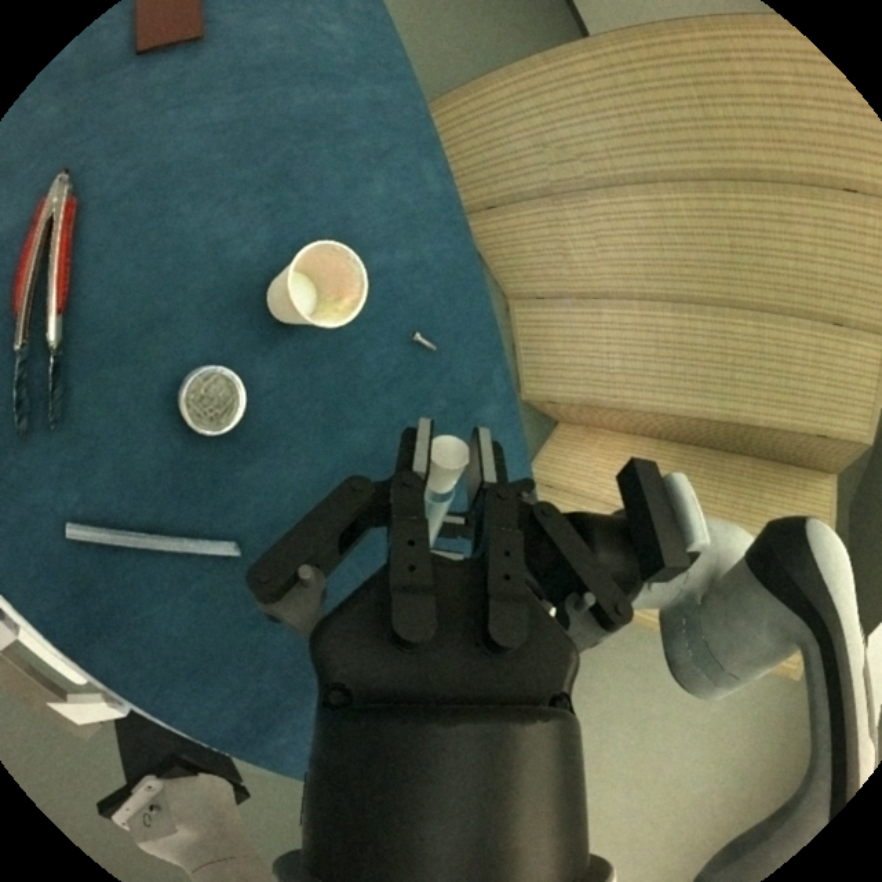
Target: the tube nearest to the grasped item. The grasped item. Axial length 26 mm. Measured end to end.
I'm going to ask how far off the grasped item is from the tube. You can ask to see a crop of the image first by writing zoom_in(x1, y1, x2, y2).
zoom_in(370, 430, 510, 570)
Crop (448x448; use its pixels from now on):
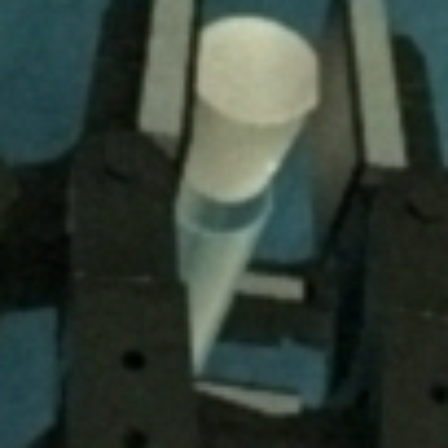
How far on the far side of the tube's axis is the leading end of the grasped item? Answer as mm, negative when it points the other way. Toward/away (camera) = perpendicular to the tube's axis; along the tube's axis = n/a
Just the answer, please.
-6
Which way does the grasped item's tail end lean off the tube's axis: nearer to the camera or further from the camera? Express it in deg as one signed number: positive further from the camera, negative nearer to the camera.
-2
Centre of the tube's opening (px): (216, 186)
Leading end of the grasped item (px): (224, 165)
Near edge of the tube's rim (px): (202, 227)
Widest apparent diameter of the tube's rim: 104 px
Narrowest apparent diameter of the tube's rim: 82 px
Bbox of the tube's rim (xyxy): [165, 145, 266, 229]
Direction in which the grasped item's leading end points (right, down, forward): [-0.18, 0.65, 0.74]
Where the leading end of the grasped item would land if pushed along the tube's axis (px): (206, 214)
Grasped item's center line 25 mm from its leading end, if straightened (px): (257, 69)
